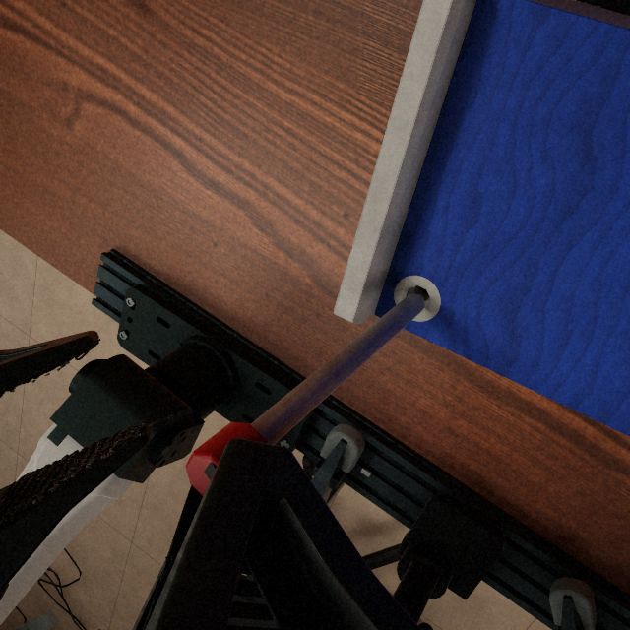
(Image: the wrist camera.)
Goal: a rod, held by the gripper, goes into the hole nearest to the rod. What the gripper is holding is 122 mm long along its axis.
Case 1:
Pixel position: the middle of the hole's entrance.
(416, 298)

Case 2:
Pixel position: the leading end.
(420, 299)

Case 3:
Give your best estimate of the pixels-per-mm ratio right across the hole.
2.6

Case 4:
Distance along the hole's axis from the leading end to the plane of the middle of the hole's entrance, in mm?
3 mm

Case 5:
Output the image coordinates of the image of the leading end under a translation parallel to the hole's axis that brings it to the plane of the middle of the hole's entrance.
(422, 296)

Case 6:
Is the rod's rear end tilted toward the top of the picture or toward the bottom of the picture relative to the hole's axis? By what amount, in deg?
Up, 0.9°

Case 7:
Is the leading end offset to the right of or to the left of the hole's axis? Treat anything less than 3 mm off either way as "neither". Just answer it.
neither

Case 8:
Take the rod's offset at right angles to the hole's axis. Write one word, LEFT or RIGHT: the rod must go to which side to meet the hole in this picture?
LEFT

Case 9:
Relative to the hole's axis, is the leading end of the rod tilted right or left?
Right

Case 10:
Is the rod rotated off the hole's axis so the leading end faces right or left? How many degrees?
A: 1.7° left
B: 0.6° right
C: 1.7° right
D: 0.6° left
C

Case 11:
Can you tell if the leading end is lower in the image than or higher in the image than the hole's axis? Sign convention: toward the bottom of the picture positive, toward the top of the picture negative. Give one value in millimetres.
-1

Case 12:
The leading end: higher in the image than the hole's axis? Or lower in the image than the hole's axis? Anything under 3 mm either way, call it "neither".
neither
